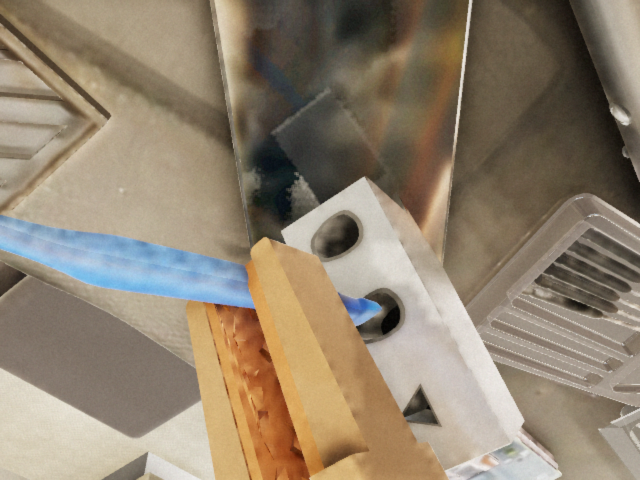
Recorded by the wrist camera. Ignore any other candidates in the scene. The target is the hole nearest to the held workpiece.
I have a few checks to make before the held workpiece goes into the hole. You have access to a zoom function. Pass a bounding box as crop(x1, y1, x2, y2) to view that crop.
crop(310, 260, 410, 360)
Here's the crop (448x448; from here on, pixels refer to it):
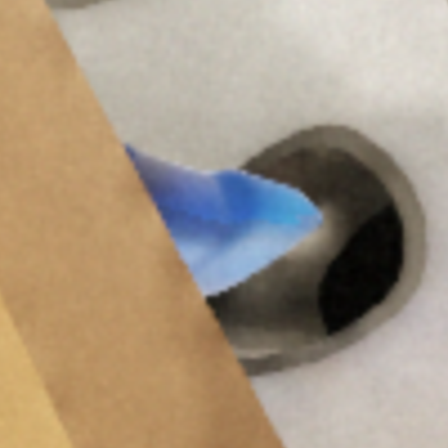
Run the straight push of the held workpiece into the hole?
Not yet. Swing the held workpiece's tail end 11° nearer to the camera, pivoting on its leading end. Then guide it straight in.
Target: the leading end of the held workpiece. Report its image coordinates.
(269, 248)
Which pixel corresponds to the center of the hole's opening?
(289, 254)
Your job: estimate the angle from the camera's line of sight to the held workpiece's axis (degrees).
31°
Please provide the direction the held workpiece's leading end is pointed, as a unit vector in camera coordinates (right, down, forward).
[0.60, 0.22, 0.77]
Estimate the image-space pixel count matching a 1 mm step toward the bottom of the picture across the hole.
18.8
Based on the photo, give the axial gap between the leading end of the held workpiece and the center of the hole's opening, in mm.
2 mm
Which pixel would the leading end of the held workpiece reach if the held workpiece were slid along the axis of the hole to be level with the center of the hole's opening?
(281, 250)
